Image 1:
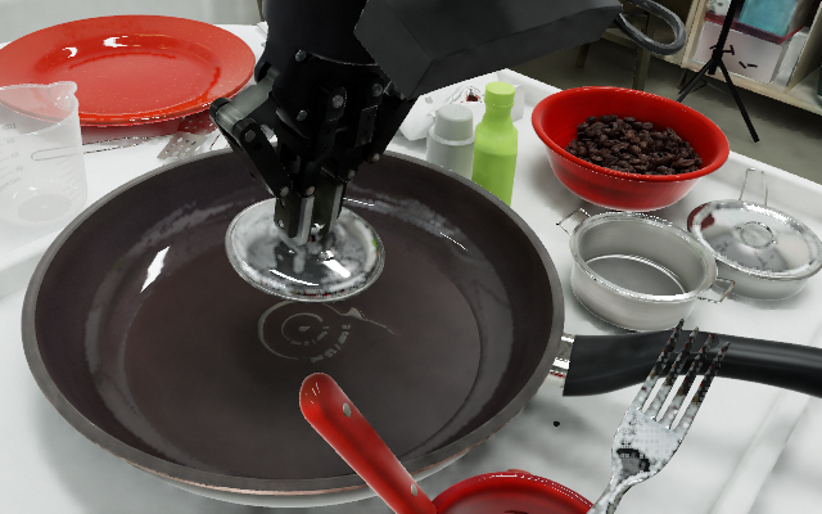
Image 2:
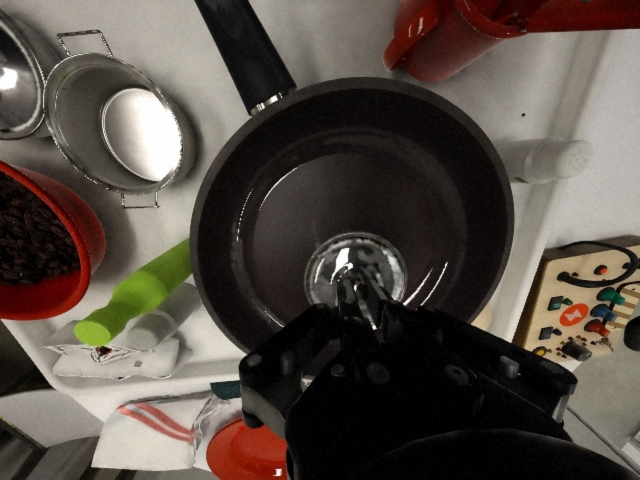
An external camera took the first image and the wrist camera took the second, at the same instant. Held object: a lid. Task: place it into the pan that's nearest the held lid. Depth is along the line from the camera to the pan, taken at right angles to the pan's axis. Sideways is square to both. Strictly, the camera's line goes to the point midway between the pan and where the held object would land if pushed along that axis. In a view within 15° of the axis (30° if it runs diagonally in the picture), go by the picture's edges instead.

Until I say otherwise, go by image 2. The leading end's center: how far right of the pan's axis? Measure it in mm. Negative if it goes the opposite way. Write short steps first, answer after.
Leading end at [355, 281], pan at [355, 271]
Gap along the axis ≈ 12.9 mm
Pushed straight in, it lands at [352, 274]
Its miss has a component of 4.3 px left
Scale that way ≈ 1.01 px/mm
Offset = 4.3 / 1.01 = 4.3 mm
Answer: -4.3
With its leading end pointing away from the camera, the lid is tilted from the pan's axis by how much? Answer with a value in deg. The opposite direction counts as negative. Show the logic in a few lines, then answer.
If it were straight, the lid would be seen about 35° from end-on
It's seen about 25° from end-on
Its back end leans 35 - 25 = 10° toward the camera, so its leading end points away from the camera
Answer: 10
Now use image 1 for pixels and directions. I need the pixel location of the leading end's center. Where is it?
[306, 247]
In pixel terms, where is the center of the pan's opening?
[306, 269]
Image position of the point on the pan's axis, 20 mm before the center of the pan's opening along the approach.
[305, 242]
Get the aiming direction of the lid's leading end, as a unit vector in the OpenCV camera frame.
[-0.21, 0.74, 0.64]
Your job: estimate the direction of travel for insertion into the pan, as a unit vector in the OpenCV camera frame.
[-0.06, 0.79, 0.61]
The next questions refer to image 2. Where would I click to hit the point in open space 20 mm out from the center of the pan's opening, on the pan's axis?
[360, 282]
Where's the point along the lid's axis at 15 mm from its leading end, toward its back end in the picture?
[358, 288]
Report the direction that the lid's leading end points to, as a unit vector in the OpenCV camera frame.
[0.01, -0.20, 0.98]
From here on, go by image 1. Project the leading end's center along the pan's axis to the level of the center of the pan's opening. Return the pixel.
[306, 264]
